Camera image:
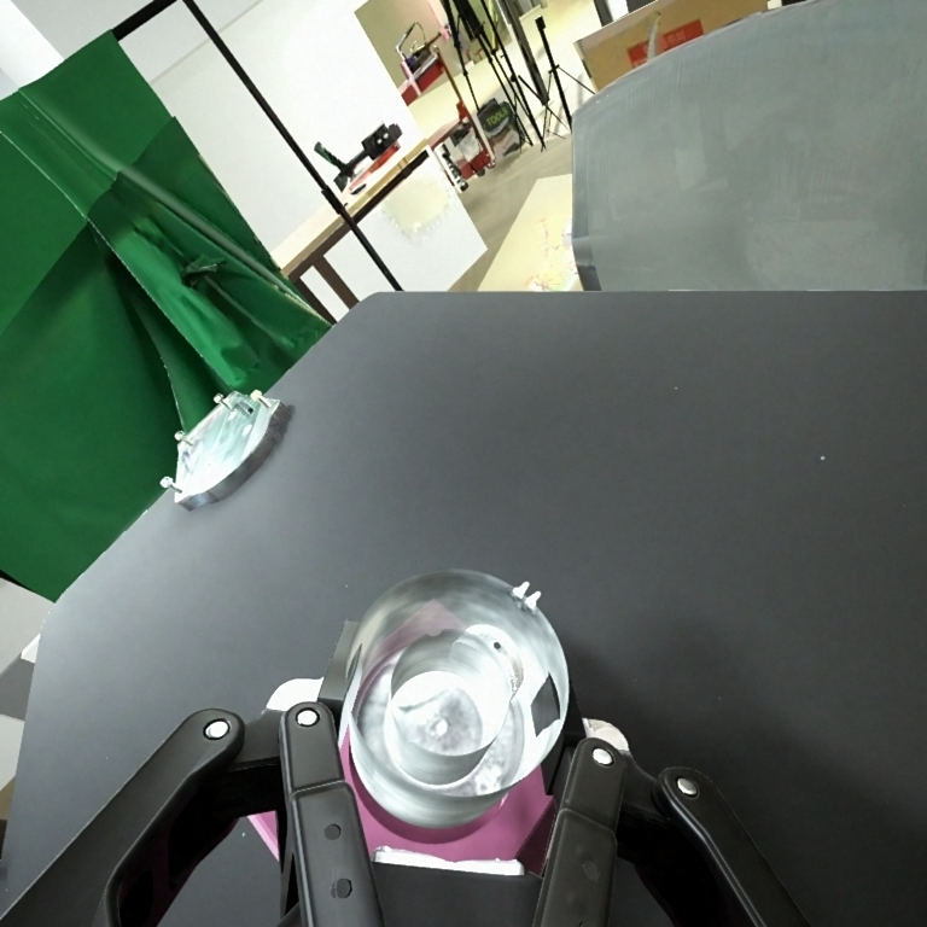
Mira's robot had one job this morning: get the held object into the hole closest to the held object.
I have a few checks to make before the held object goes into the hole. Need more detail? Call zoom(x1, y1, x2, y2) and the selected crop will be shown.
zoom(280, 530, 610, 860)
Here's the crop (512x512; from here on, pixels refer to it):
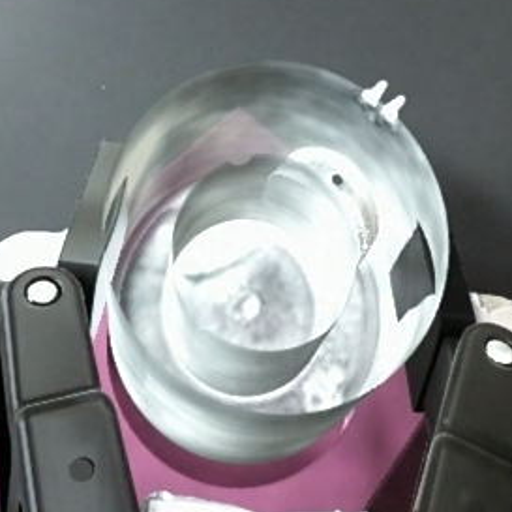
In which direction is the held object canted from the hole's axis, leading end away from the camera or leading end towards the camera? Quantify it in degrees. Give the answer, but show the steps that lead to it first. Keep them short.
Leading end at [245, 302]
30 mm back along its center line: [264, 251]
If it were straight, that would be at [262, 232]
The difference has a component of 16.8 px towards the camera
At about 5.07 px/mm, that's 16.8 / 5.07 = 3.3 mm
Its back end leans asin(3.3 / 30) = 6° that way, so its leading end points away from the camera
Answer: 6° away
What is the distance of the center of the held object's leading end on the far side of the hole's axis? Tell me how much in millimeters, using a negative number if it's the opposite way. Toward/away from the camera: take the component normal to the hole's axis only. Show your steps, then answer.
Leading end at [245, 302], hole at [239, 329]
Gap along the axis ≈ 13.7 mm
Pushed straight in, it lands at [239, 328]
Its miss has a component of 0.7 px away from the camera
Scale that way ≈ 4.65 px/mm
Offset = 0.7 / 4.65 = 0.2 mm
Answer: 0.2
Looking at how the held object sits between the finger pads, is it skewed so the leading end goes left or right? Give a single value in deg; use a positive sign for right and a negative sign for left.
0
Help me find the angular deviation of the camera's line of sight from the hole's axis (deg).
22
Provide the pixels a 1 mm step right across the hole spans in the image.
4.4
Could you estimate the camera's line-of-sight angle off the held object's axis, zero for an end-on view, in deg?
18
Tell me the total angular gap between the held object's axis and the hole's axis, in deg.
7
